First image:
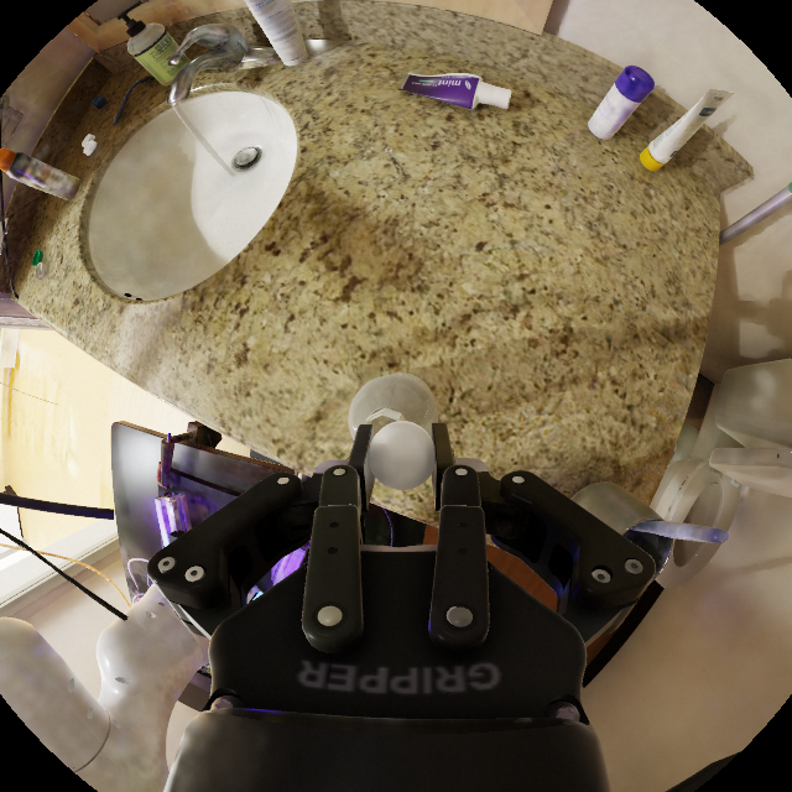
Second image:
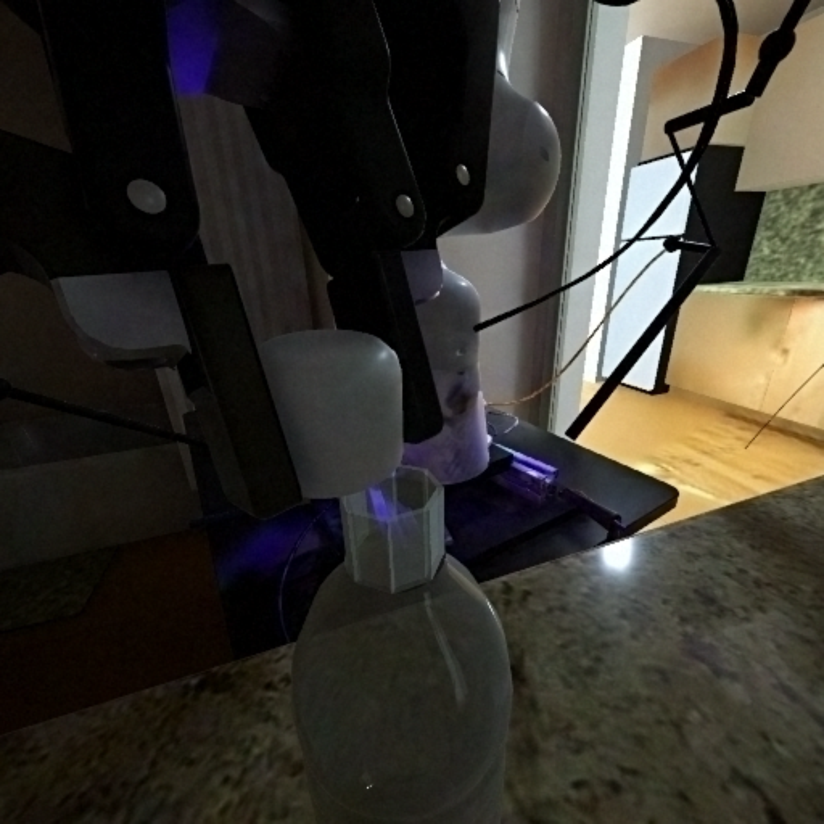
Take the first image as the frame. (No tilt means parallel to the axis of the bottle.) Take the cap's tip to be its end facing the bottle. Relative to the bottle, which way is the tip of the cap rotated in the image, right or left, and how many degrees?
Left, 2 degrees
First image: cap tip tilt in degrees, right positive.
-2
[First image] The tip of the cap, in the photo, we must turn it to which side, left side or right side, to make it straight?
right
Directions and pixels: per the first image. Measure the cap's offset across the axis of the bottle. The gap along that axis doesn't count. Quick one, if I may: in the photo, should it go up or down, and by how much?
Up, 5.3 mm
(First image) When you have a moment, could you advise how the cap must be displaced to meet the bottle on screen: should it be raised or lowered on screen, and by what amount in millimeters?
Raised, 5.3 mm
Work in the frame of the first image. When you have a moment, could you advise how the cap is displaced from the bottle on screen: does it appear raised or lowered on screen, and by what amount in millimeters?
Lowered, 5.3 mm
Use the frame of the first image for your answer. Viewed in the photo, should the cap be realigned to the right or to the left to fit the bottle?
Left
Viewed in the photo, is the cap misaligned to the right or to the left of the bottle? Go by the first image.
Right
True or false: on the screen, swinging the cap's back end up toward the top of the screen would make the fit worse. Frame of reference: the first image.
True
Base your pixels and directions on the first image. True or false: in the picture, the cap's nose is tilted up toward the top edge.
False
